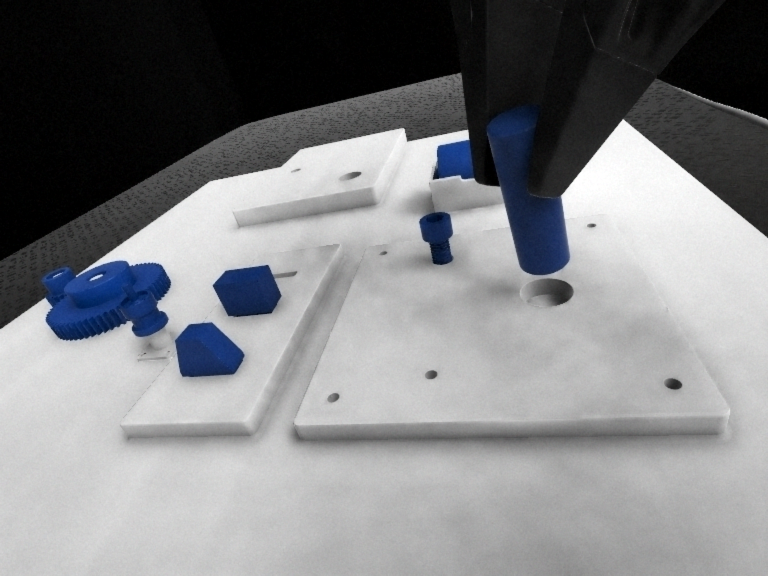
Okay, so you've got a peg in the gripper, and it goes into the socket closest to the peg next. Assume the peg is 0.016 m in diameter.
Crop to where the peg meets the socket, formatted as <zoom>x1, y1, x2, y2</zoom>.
<zoom>380, 10, 700, 330</zoom>
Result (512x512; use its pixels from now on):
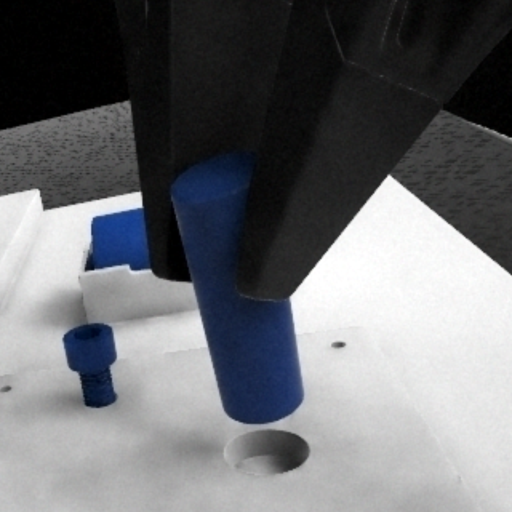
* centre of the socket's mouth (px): (265, 450)
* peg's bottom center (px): (262, 399)
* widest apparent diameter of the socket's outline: 85 px
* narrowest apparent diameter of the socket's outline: 45 px
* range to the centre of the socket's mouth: 16.1 cm
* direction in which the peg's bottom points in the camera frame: [0.37, 0.71, 0.60]
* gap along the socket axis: 13 mm
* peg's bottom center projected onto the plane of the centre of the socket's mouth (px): (265, 452)
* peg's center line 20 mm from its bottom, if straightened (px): (257, 309)
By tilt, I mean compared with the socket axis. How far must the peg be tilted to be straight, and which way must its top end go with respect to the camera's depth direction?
10 degrees, top end away from the camera
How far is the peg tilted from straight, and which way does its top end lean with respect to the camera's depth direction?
10 degrees, top end toward the camera
